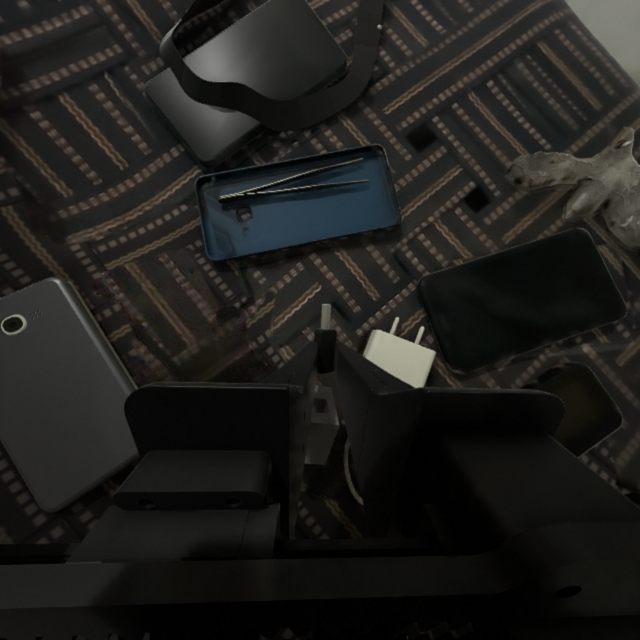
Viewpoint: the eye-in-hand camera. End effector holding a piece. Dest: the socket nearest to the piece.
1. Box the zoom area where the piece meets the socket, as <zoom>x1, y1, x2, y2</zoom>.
<zoom>250, 290, 390, 430</zoom>
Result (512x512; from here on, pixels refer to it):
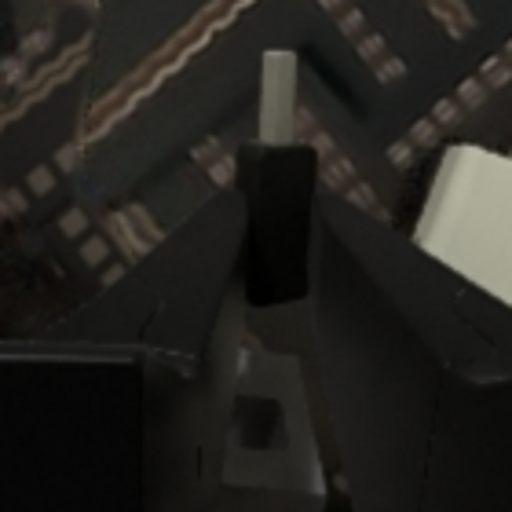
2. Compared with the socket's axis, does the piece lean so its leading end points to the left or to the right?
Right
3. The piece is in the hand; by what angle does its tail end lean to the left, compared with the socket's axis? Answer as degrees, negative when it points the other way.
13
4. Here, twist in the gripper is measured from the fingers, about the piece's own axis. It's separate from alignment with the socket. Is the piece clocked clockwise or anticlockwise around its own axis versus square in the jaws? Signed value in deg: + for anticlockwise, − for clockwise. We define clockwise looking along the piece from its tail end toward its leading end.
28
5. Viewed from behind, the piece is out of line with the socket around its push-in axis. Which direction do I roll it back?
Clockwise
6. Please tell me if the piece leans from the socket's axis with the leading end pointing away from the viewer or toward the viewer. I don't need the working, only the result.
Toward
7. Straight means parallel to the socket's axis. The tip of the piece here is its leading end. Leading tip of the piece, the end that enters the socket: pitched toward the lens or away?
Toward the lens
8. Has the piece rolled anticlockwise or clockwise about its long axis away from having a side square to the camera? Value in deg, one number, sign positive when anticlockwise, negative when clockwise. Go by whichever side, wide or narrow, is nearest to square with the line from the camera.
33
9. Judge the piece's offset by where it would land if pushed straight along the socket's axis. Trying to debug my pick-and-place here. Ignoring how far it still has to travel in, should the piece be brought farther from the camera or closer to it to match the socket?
Closer
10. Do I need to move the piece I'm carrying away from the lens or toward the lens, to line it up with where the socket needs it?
I need to move it toward the lens.
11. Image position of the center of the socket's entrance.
(240, 419)
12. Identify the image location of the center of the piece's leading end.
(270, 297)
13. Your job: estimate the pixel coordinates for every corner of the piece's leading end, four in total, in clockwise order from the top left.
(227, 295), (287, 283), (312, 300), (250, 313)
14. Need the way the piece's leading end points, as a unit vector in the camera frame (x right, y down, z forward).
[-0.04, 0.99, 0.15]
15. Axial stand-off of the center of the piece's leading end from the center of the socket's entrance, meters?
0.0168 m
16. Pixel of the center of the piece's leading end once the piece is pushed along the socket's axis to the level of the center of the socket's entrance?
(244, 383)
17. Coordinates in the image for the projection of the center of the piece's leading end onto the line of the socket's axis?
(266, 330)
